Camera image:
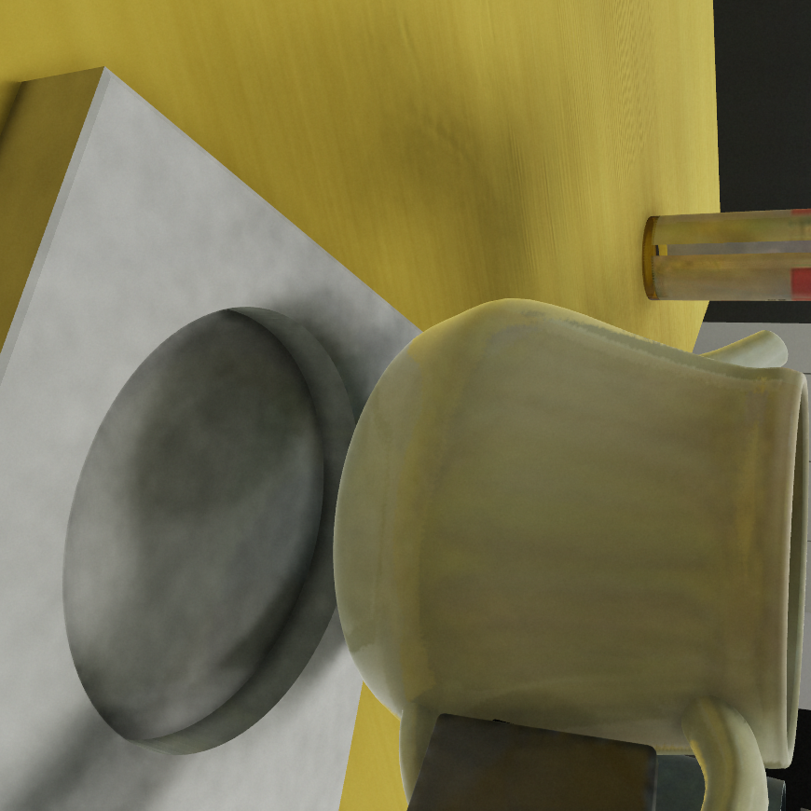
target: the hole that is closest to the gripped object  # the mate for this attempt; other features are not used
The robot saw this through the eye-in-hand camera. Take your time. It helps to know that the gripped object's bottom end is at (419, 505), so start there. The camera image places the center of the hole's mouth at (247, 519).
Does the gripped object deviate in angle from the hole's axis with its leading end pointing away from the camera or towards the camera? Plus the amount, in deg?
1° away
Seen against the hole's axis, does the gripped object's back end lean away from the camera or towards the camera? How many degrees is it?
1° towards
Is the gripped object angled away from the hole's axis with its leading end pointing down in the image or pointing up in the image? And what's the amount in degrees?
1° up
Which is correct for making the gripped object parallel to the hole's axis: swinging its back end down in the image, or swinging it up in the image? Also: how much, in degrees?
1° up
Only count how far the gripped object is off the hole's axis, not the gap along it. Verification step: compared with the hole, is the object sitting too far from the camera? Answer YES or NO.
YES
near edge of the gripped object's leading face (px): (331, 489)
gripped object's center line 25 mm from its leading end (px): (534, 522)
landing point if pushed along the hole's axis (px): (315, 492)
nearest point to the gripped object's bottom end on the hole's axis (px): (361, 538)
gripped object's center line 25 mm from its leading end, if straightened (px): (535, 521)
